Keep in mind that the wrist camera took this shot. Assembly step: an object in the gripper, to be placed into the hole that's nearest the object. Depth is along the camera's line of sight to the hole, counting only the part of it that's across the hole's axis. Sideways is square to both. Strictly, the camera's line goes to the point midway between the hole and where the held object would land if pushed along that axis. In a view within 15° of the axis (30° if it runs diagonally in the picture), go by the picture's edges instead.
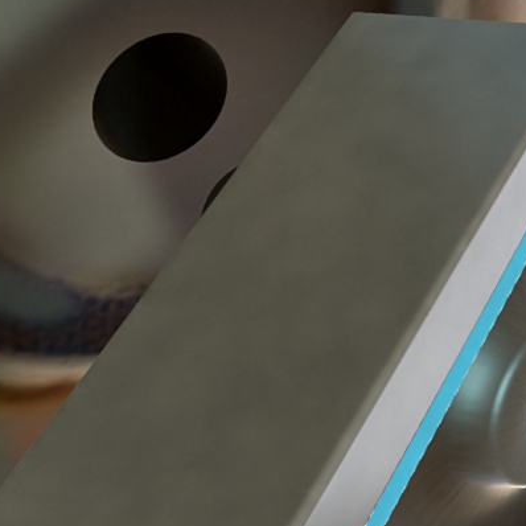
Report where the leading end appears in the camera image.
(241, 212)

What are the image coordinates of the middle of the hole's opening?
(161, 99)

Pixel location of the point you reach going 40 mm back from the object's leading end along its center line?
(466, 337)

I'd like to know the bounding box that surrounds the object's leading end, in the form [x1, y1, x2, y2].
[195, 159, 285, 264]

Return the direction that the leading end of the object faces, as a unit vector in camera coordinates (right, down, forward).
[-0.63, -0.35, 0.70]

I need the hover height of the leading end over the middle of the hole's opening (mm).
25.6 mm

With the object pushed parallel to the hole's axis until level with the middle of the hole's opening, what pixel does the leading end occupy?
(164, 118)

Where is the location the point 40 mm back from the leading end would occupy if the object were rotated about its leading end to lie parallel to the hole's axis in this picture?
(406, 414)

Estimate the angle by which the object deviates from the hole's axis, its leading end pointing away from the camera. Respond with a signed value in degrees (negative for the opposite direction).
3.0

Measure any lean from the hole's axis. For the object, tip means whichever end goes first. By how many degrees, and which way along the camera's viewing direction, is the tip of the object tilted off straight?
3.0° away from the camera

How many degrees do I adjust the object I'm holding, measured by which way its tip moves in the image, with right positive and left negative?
14.8°

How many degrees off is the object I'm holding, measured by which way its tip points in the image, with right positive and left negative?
-14.8°

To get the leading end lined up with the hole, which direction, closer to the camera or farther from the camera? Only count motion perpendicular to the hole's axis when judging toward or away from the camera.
closer

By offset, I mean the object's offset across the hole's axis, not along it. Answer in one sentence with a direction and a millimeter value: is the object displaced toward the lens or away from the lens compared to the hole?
It is displaced 3.0 mm away from the lens.
